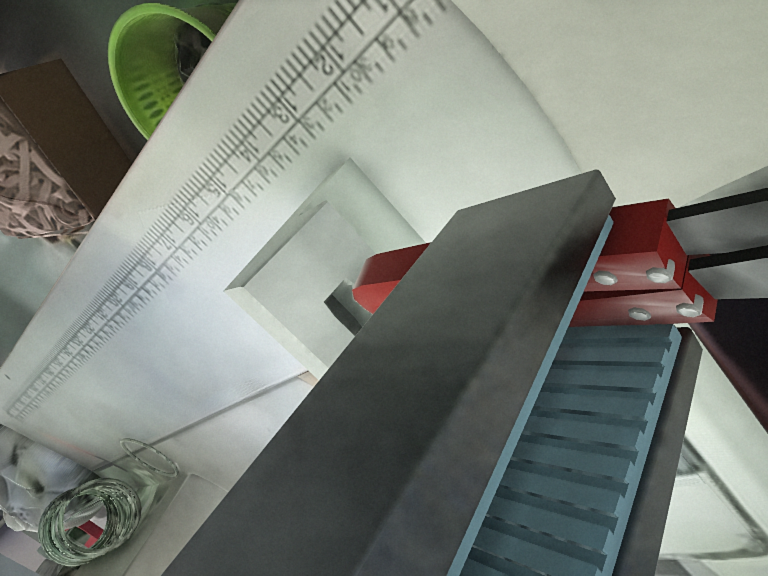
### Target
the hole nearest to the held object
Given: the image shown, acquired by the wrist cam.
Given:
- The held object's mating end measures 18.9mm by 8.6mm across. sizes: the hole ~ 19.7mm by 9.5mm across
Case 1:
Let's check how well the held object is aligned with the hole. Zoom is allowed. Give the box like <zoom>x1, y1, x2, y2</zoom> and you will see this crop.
<zoom>220, 116, 680, 576</zoom>
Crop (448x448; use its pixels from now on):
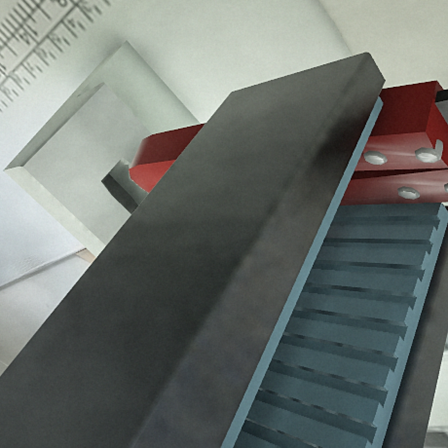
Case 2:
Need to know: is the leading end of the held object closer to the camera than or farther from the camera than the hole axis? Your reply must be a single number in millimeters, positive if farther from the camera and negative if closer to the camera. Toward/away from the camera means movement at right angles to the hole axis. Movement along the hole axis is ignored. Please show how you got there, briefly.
Leading end at (150, 175), hole at (138, 195)
Gap along the axis ≈ 11.8 mm
Pushed straight in, it lands at (130, 176)
Its miss has a component of 7.0 px closer to the camera
Scale that way ≈ 3.63 px/mm
Offset = 7.0 / 3.63 = 1.9 mm
Answer: -1.9
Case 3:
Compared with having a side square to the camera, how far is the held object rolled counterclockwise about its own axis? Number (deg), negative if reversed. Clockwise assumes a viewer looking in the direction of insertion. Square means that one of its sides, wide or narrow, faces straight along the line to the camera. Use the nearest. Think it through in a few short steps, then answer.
Across its leading end, its midline runs from (143, 190) to (156, 161)
Square to the camera, that would run from (152, 192) to (148, 158)
So it's rolled about 36° clockwise
Answer: -36
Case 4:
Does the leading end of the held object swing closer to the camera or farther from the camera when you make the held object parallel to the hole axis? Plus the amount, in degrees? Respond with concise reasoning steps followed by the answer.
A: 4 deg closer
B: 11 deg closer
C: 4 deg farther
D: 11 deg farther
If it were straight, the held object would be seen about 25° from end-on
It's seen about 36° from end-on
Its rear end leans 36 - 25 = 11° farther from the camera, so its leading end points closer to the camera
Answer: D
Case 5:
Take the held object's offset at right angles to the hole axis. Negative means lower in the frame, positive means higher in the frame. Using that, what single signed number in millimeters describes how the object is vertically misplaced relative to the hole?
+4.9 mm
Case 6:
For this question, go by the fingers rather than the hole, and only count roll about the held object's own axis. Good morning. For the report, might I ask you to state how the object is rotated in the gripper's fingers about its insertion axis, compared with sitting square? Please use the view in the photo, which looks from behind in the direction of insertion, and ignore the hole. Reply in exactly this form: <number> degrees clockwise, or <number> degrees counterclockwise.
12 degrees counterclockwise
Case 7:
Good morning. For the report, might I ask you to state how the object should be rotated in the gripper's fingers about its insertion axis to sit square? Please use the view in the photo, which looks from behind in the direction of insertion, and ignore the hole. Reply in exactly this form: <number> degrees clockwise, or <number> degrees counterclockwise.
12 degrees clockwise
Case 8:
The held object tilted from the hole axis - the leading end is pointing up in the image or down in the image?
down
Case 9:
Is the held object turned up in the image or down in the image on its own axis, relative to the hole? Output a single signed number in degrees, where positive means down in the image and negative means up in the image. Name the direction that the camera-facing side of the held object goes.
14
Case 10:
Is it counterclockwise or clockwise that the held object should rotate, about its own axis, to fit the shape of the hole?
clockwise
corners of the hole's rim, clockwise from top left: (123, 155), (174, 208), (152, 235), (99, 182)
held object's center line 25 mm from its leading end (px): (226, 167)
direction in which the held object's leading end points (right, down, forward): [-0.60, 0.07, 0.80]
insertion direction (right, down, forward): [-0.43, 0.04, 0.90]
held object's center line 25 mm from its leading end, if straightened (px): (205, 171)
